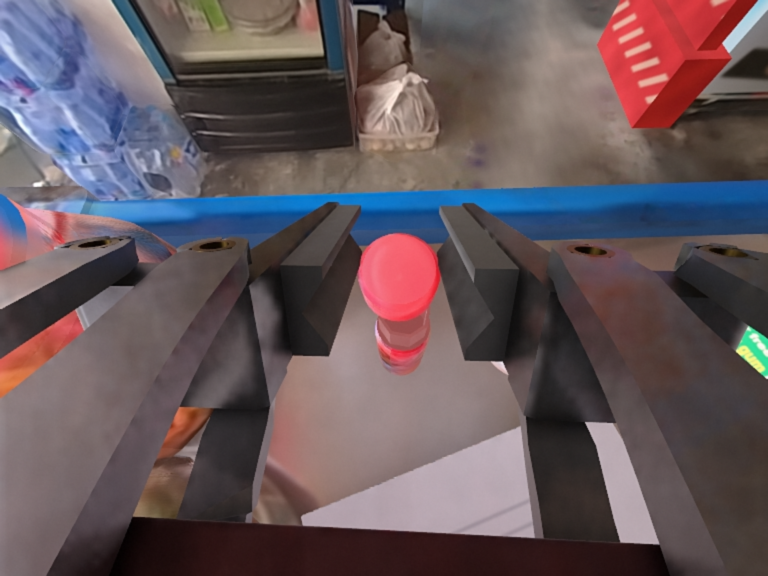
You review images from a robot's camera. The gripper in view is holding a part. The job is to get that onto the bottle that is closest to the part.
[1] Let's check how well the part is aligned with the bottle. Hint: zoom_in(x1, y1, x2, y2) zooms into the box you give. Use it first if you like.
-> zoom_in(320, 220, 460, 360)
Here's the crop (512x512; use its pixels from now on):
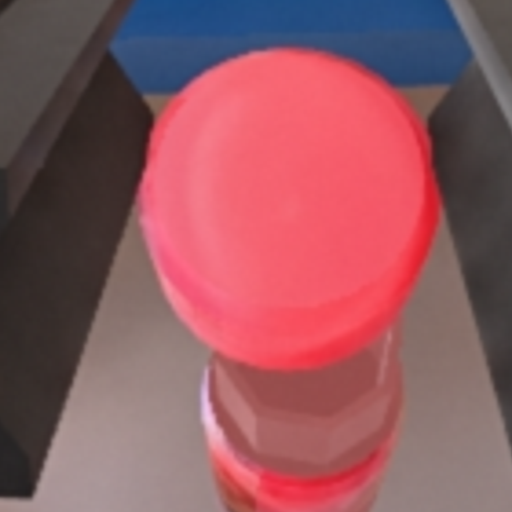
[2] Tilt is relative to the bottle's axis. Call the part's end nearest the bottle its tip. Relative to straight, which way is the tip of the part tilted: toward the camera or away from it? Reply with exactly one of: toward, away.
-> away
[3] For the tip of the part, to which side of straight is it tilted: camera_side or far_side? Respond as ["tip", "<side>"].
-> ["tip", "far_side"]
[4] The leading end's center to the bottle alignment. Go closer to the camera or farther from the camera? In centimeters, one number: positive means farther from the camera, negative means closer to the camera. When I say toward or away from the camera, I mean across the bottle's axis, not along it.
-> -0.4
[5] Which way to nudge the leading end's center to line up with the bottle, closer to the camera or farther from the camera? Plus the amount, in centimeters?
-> 0.4 cm closer
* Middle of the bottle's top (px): (309, 337)
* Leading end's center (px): (287, 238)
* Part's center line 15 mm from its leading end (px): (288, 192)
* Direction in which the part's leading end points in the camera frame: [0.03, 0.28, 0.96]
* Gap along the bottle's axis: 2.1 cm
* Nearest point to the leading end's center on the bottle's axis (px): (316, 272)
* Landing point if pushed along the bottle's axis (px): (284, 307)
